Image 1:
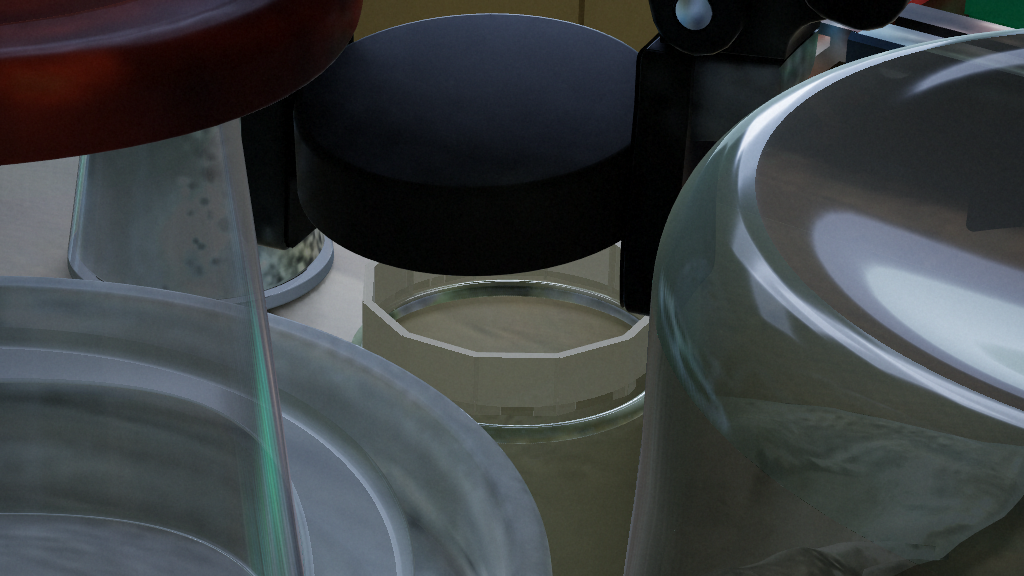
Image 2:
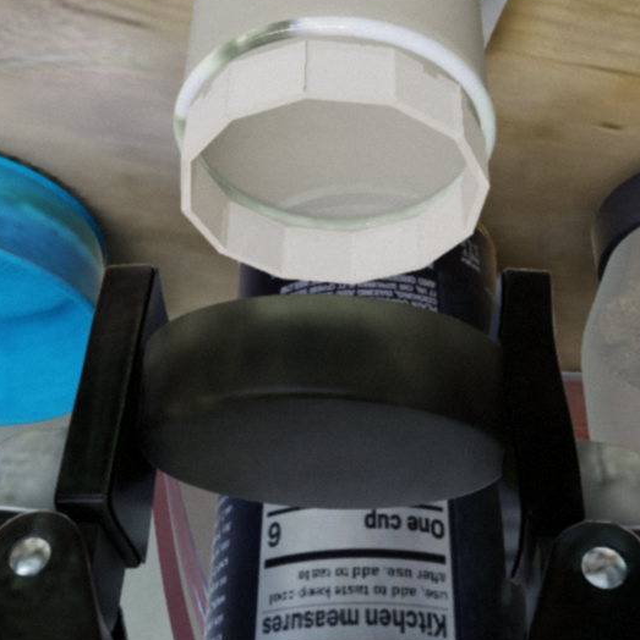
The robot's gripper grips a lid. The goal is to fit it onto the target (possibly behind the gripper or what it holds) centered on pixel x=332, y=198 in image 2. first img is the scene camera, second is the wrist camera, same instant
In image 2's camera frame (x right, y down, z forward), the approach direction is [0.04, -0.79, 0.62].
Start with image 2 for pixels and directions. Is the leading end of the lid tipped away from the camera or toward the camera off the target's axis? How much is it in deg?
7° toward
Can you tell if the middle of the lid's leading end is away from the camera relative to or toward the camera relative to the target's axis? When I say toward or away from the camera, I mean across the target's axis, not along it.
away
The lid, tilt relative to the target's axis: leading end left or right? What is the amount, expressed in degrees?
0°
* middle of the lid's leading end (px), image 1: [482, 179]
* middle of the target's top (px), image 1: [514, 285]
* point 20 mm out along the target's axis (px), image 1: [517, 159]
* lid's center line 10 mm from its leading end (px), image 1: [480, 115]
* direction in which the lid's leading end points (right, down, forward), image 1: [0.02, 0.83, 0.56]
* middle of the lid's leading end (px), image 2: [325, 369]
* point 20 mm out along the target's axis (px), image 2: [329, 316]
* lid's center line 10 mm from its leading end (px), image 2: [323, 438]
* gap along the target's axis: 21.5 mm
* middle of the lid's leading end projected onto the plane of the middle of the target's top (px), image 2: [329, 244]
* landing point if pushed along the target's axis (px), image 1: [479, 317]
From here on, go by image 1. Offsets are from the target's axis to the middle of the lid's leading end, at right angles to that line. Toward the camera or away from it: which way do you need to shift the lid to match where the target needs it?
Away
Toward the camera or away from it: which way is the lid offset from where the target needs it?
Toward
